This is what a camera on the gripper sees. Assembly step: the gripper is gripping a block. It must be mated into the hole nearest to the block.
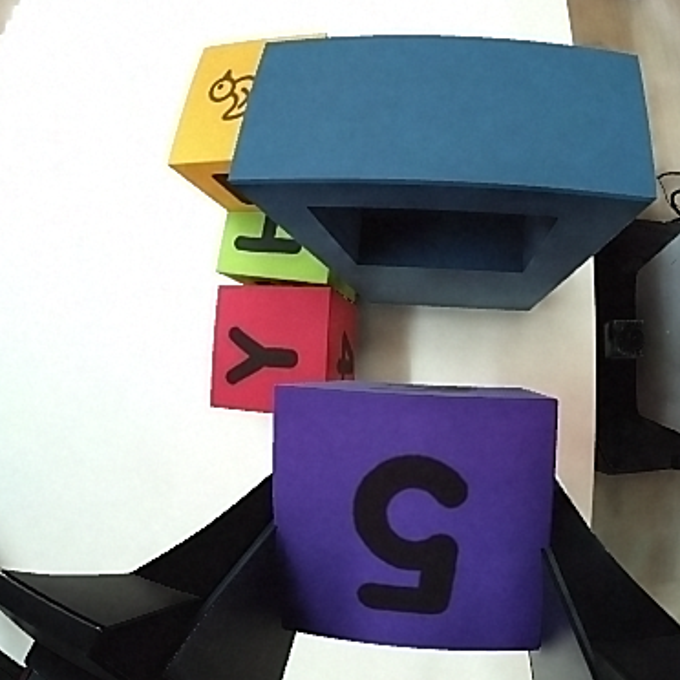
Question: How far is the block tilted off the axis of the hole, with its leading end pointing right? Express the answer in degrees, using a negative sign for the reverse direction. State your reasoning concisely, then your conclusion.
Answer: Leading end at [424, 388]
50 mm back along its center line: [419, 592]
If it were straight, that would be at [416, 592]
The difference has a component of 3.0 px right
At about 4.25 px/mm, that's 3.0 / 4.25 = 0.7 mm
Its back end leans asin(0.7 / 50) = 1° that way, so its leading end points left
So: -1
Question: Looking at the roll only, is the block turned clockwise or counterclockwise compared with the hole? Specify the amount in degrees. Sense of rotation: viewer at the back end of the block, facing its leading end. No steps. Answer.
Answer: Counterclockwise, 1 degree
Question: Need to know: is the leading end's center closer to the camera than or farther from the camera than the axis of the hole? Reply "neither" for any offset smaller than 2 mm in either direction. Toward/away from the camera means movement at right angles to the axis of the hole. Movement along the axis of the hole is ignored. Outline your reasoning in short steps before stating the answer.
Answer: Leading end at [424, 388], hole at [435, 245]
Gap along the axis ≈ 34.9 mm
Pushed straight in, it lands at [433, 236]
Its miss has a component of 8.7 px closer to the camera
Scale that way ≈ 1.17 px/mm
Offset = 8.7 / 1.17 = 7.4 mm
So: Closer
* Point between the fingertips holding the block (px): [425, 455]
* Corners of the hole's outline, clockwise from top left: [306, 206], [559, 217], [522, 272], [357, 264]
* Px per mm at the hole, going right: 4.0
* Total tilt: 1 degree
